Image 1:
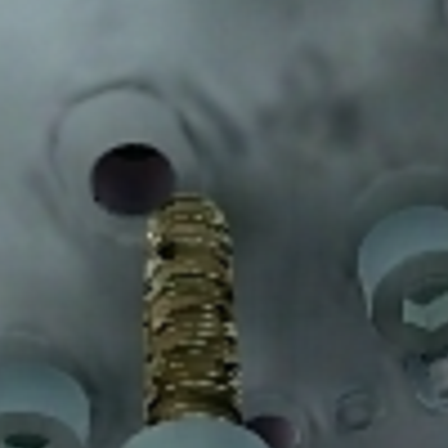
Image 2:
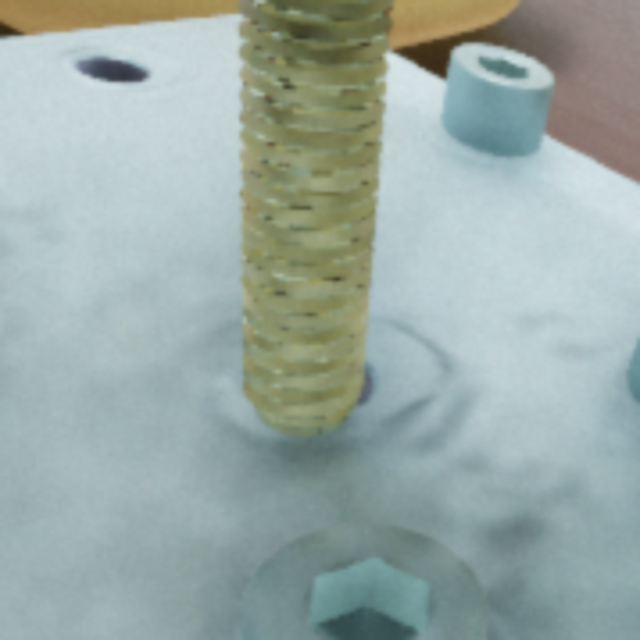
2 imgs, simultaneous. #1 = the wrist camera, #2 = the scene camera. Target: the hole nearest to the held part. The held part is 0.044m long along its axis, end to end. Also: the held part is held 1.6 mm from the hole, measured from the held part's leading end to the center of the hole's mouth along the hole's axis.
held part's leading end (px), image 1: (189, 218)
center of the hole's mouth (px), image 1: (133, 181)
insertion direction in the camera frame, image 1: [-0.02, -0.36, 0.93]
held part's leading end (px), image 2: (306, 411)
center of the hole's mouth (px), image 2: (320, 377)
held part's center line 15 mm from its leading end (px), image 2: (312, 232)
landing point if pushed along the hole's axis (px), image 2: (304, 427)
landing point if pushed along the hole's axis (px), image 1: (188, 210)
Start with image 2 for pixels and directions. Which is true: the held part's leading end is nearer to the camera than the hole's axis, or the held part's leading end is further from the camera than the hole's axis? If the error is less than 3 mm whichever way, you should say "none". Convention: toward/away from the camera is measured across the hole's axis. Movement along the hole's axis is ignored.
nearer
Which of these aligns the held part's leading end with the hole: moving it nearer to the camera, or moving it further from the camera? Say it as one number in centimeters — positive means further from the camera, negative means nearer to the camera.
0.63
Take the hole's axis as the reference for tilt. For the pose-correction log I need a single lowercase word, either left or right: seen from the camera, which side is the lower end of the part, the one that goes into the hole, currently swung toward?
right
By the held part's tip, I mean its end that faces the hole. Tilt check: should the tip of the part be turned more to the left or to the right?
left
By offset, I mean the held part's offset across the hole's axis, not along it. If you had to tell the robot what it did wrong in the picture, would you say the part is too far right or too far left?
I'd say it's too far left.
